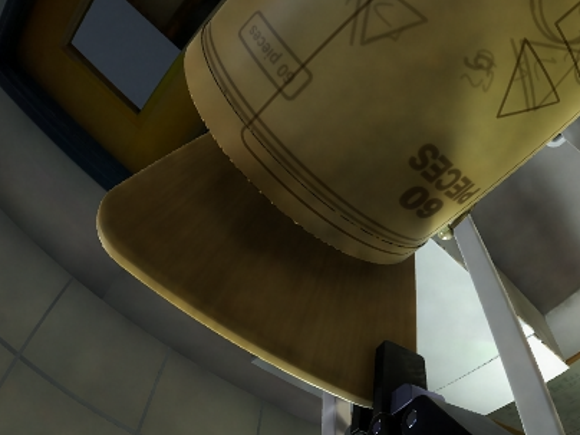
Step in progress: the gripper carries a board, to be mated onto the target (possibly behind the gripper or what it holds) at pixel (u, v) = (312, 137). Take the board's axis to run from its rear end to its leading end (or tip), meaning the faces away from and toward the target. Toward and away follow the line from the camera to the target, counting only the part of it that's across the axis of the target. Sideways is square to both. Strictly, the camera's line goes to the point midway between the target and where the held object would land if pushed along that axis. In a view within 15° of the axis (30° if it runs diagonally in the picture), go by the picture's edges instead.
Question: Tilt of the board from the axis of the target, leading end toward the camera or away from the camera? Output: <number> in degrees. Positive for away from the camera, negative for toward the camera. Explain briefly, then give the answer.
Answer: Leading end at x=315, y=192
10 mm back along its center line: x=307, y=205
If it were straight, that would be at x=304, y=202
The difference has a component of 0.2 px away from the camera
At about 0.74 px/mm, that's 0.2 / 0.74 = 0.3 mm
Its rear end leans asin(0.3 / 10) = 2° that way, so its leading end points toward the camera
Answer: -2
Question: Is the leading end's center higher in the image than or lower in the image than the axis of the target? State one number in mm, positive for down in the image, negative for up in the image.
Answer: 25.2
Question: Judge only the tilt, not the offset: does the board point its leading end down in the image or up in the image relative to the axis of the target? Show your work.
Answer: Leading end at x=315, y=192
10 mm back along its center line: x=307, y=205
If it were straight, that would be at x=304, y=202
The difference has a component of 3.7 px down in the image
At about 1.61 px/mm, that's 3.7 / 1.61 = 2.3 mm
Its rear end leans asin(2.3 / 10) = 13° that way, so its leading end points up in the image
Answer: up
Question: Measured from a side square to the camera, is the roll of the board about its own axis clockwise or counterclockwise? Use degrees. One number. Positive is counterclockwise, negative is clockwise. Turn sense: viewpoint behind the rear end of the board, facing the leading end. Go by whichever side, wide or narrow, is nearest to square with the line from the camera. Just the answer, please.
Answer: -2
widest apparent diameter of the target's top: 303 px
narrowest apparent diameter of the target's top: 114 px
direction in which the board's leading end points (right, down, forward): [0.54, -0.76, -0.37]
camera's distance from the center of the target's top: 22.8 cm
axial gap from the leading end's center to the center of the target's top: 21.2 mm
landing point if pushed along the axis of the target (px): x=339, y=170
